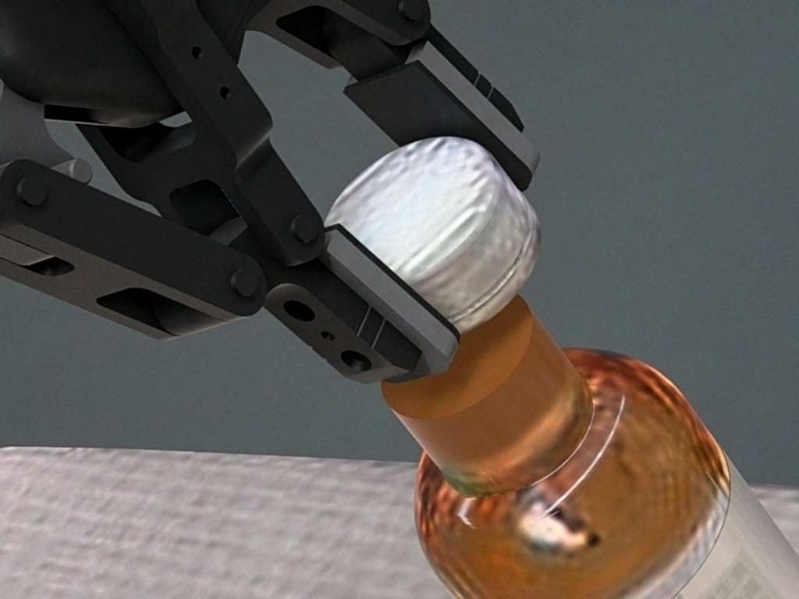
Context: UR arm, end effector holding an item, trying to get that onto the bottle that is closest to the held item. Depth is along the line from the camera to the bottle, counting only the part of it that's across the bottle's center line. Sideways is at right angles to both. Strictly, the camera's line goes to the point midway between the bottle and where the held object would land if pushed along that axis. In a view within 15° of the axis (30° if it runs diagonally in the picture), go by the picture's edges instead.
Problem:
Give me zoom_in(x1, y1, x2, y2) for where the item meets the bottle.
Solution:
zoom_in(250, 30, 660, 440)
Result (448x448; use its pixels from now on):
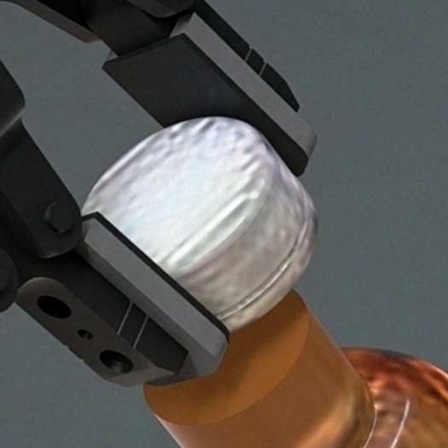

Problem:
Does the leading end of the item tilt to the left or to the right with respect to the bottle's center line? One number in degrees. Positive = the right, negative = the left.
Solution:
0

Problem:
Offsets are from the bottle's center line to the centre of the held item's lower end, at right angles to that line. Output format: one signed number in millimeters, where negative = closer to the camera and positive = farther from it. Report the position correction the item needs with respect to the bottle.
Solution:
-11.5

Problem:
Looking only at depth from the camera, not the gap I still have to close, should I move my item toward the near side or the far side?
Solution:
Toward the near side.

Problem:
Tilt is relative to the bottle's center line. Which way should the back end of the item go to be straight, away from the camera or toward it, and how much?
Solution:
Away from the camera, 2 degrees.

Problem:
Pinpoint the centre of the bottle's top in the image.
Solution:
[225, 351]

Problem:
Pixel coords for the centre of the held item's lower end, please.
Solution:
[218, 261]

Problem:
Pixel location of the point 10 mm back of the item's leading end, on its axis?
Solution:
[193, 226]

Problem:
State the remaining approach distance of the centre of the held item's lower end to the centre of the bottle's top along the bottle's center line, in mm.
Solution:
8.7 mm

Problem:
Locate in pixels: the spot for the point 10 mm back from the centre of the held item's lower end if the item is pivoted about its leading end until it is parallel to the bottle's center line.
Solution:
[192, 225]

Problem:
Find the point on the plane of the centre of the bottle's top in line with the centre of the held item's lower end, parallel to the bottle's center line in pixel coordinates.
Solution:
[240, 292]

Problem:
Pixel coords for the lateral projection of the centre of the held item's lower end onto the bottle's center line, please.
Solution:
[202, 321]
